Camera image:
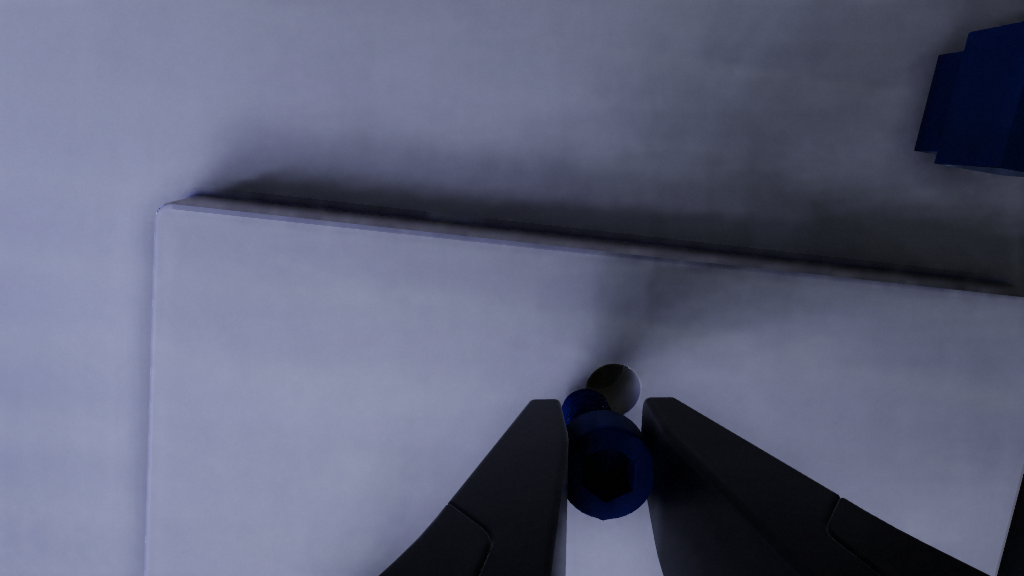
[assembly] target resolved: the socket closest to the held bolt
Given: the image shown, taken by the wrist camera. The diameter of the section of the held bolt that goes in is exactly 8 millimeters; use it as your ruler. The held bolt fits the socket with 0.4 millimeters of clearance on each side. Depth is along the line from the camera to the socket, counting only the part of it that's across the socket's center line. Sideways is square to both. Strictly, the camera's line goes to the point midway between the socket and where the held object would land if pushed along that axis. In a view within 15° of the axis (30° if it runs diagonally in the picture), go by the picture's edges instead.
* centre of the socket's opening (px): (613, 390)
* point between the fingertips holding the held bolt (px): (590, 433)
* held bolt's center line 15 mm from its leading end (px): (595, 440)
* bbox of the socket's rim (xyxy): [586, 364, 639, 416]
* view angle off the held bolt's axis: 17°
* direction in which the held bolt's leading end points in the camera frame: [-0.01, -0.12, 0.99]
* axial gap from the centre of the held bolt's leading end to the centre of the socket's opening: 1 mm
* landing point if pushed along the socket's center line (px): (584, 410)
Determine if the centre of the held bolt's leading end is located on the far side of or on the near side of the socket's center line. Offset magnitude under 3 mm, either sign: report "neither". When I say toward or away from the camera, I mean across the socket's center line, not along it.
neither
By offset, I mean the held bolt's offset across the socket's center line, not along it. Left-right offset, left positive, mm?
6 mm
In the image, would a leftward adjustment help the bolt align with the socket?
No
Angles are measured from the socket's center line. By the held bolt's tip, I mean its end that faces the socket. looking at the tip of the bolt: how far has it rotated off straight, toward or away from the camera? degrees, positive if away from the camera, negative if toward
+5°
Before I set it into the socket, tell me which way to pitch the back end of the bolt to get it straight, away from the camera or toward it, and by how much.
Away from the camera by 5°
